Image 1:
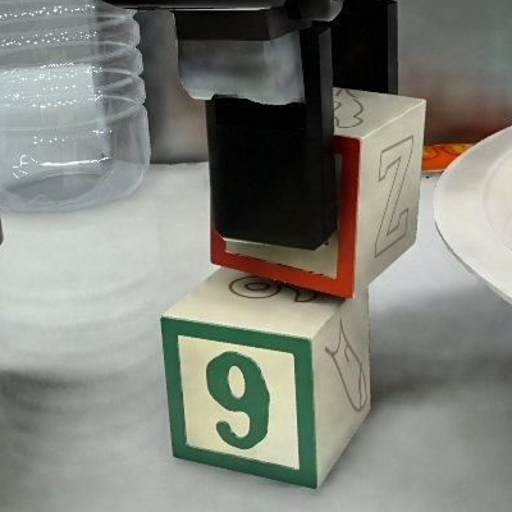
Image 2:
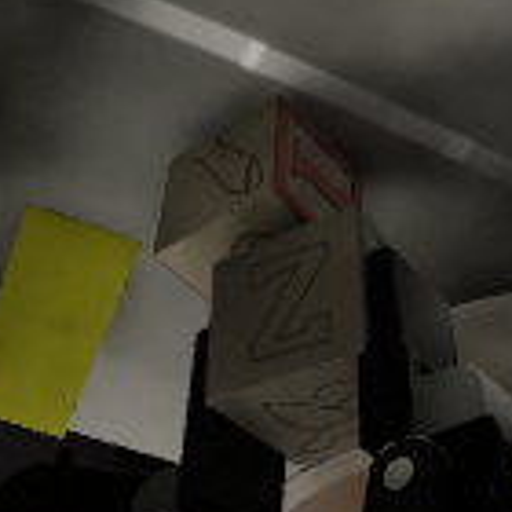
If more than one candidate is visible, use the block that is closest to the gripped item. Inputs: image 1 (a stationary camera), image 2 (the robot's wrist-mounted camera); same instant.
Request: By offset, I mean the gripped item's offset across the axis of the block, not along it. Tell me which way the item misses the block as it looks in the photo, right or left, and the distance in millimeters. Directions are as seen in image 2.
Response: Right, 12.5 millimeters
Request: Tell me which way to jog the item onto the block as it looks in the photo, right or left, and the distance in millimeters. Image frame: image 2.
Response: Left, 12.5 millimeters
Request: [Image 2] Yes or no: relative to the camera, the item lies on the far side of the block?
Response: No
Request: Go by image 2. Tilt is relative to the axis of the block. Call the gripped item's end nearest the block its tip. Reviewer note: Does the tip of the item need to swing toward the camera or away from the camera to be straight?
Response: The tip needs to swing 4° away from the camera.
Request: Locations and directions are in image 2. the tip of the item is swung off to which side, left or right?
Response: left
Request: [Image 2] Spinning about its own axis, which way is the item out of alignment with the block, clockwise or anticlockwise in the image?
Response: It's out clockwise.
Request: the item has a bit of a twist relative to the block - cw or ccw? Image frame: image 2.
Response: cw
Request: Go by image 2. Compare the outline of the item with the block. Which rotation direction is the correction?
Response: Counterclockwise
